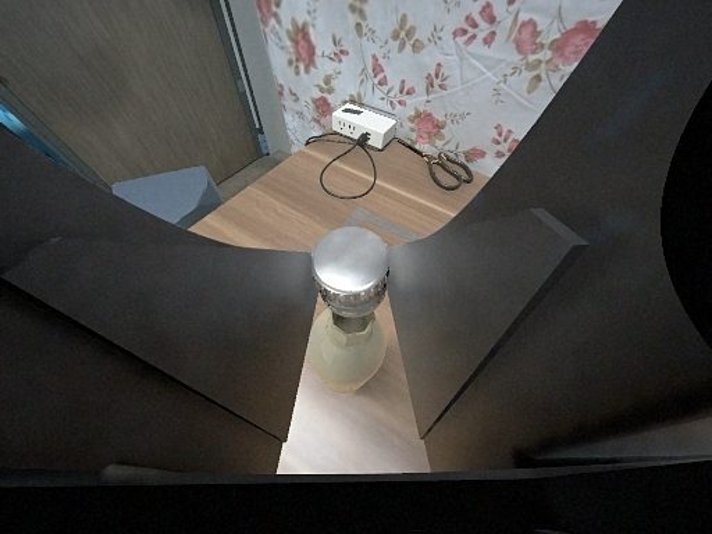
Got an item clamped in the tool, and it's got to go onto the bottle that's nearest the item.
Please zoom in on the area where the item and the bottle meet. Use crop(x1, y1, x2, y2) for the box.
crop(260, 220, 420, 380)
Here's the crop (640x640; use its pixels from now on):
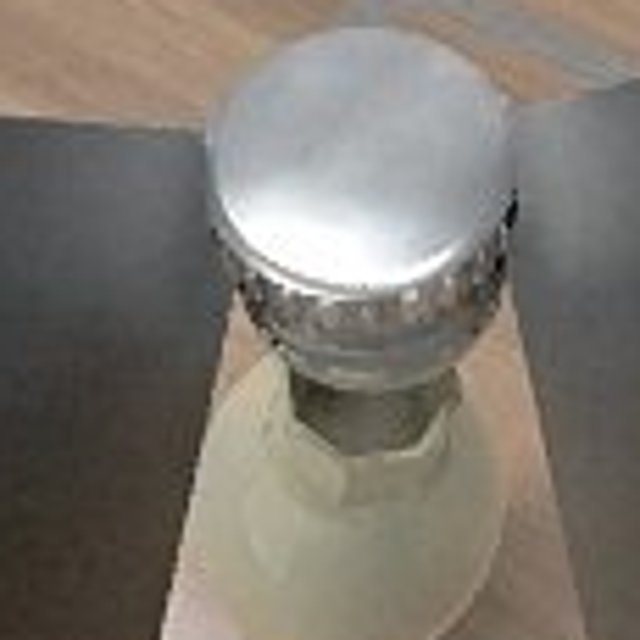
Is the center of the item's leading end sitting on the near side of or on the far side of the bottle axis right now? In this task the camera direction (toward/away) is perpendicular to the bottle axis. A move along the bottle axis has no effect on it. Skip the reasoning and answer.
Far side
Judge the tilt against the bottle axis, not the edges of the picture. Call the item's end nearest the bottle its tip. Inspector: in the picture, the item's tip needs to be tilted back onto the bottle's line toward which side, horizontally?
Left
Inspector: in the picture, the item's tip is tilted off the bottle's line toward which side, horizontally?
Right
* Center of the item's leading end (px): (373, 268)
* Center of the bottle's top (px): (368, 374)
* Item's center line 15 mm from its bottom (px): (366, 212)
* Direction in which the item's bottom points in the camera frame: [0.05, 0.50, 0.87]
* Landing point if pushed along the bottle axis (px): (364, 338)
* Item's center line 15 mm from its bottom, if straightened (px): (381, 208)
